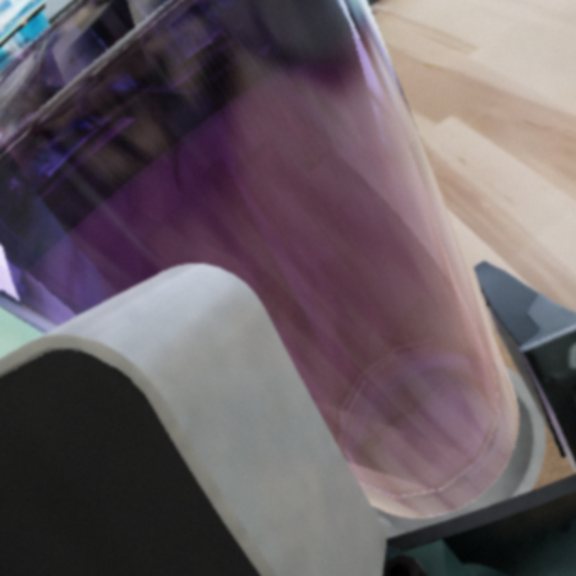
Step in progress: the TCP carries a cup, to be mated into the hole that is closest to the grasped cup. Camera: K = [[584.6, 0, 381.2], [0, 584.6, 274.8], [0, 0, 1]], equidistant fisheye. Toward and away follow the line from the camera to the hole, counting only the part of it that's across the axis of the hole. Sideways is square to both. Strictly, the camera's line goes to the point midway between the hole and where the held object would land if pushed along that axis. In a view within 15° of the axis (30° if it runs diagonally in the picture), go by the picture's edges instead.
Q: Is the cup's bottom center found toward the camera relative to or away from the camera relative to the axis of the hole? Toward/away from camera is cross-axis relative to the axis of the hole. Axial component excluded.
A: Away
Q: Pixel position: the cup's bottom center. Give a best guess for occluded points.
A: (429, 430)
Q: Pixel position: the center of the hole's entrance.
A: (440, 446)
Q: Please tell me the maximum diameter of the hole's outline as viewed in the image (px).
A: 187 px
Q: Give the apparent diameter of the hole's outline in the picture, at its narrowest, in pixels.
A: 161 px
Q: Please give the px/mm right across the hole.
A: 2.9
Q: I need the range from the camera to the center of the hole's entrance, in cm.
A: 20.2 cm
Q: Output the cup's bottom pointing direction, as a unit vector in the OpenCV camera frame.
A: [0.42, 0.59, 0.68]
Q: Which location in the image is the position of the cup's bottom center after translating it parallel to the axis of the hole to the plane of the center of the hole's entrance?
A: (436, 438)
